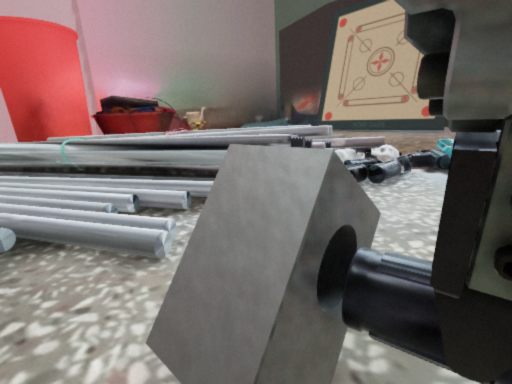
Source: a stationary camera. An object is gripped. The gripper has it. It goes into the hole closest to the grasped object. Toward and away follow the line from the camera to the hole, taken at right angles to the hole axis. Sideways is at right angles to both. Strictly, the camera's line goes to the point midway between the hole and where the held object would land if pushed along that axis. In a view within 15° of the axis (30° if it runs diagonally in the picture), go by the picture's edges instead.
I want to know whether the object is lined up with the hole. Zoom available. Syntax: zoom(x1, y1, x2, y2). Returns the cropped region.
zoom(260, 130, 480, 350)
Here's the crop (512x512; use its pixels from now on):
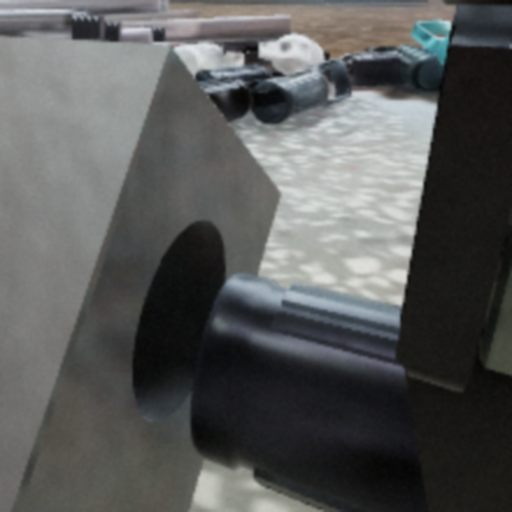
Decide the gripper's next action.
Swing the object's rear end 4 deg down in the image and 4 deg closer to the camera, pivoting on its leading end. Shift the object 3.8 mm up in the image and 10.8 mm closer to the camera. Then push it straight in.
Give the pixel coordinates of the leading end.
(222, 362)
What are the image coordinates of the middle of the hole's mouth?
(184, 320)
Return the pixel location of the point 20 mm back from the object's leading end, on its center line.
(378, 411)
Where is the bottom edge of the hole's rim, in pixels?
(153, 422)
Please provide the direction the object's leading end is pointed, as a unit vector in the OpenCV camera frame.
[-0.79, -0.11, 0.60]
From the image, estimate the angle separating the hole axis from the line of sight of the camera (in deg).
69 deg
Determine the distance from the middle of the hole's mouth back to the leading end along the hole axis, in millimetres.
3.3 mm
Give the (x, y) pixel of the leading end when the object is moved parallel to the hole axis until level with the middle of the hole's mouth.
(201, 354)
